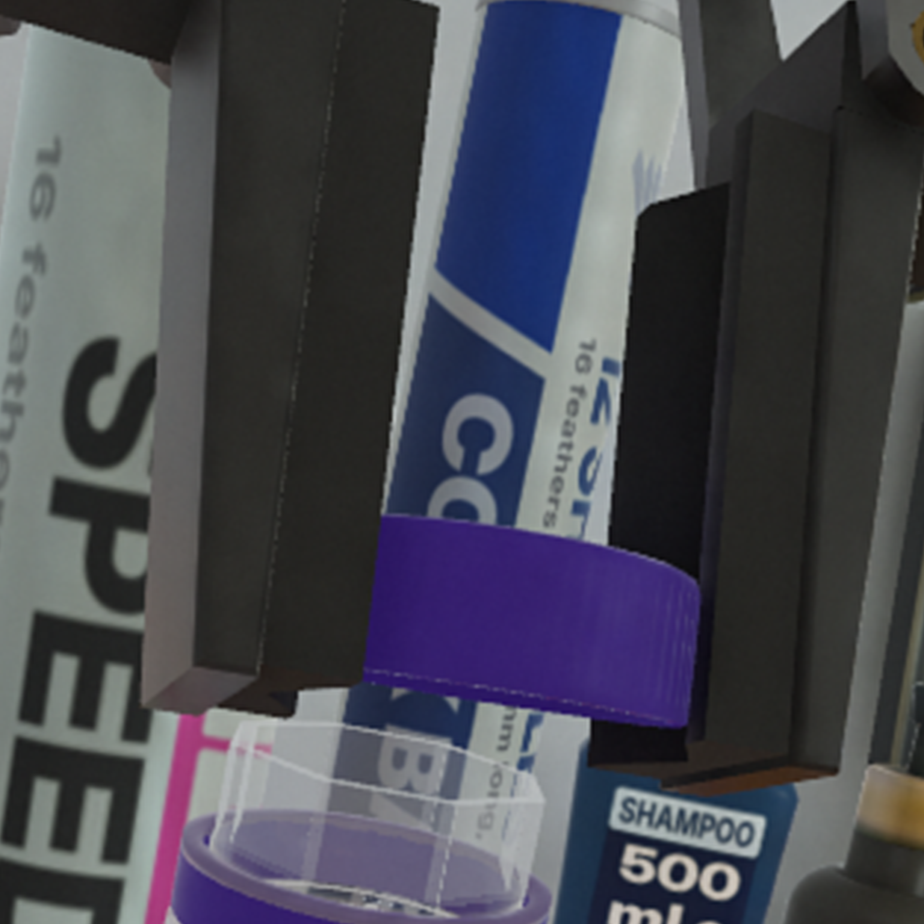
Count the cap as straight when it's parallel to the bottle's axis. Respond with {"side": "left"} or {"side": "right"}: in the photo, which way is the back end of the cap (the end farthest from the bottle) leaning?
{"side": "left"}
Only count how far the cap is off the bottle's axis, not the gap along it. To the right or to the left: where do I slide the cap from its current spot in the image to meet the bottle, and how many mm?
To the left, 7 mm
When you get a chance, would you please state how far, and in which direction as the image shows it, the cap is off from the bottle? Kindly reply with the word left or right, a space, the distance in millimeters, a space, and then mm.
right 7 mm
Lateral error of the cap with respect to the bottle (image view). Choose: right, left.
Right
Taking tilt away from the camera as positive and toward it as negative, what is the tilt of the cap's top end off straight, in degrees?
+10°
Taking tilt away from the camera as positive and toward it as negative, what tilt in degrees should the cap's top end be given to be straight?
-10°
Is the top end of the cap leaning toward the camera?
No
